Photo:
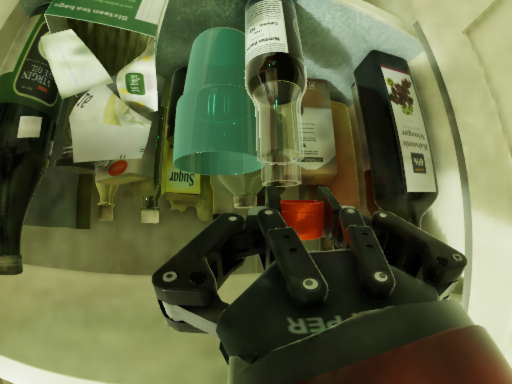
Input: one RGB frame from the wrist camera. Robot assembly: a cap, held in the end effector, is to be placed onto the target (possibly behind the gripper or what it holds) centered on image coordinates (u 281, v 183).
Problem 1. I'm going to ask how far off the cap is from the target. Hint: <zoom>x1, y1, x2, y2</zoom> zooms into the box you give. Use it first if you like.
<zoom>230, 150, 350, 270</zoom>
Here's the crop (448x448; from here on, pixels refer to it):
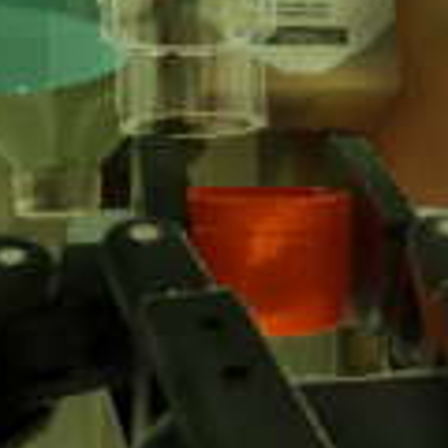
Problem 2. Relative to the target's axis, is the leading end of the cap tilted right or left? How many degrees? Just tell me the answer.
right, 3°
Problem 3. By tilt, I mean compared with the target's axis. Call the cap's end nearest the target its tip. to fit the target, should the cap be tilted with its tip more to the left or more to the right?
left
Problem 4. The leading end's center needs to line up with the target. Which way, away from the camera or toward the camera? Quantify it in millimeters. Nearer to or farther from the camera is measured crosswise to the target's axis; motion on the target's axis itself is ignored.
Hard to tell from this view: somewhere between 13.0 mm toward and 2.0 mm away. A closer look or another angle would help.
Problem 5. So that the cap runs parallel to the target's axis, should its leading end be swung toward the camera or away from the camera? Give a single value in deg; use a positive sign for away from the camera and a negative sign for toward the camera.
10
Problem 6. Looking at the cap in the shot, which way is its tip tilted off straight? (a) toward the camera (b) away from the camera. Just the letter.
a
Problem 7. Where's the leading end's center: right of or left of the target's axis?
right
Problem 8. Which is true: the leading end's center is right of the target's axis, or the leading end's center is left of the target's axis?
right
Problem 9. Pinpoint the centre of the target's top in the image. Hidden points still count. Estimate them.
[192, 126]
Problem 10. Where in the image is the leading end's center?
[260, 192]
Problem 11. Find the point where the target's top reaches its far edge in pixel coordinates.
[195, 138]
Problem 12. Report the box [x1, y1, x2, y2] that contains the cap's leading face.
[171, 186, 350, 199]
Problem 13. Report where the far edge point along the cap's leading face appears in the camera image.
[257, 186]
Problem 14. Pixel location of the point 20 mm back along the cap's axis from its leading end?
[258, 304]
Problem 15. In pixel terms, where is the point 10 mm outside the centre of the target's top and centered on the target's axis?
[194, 183]
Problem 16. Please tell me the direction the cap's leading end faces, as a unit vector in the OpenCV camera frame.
[0.00, -1.00, -0.04]
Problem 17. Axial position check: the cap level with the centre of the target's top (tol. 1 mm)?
no
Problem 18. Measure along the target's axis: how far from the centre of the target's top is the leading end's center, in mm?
11.7 mm
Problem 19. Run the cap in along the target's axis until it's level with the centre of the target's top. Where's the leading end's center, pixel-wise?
[257, 126]
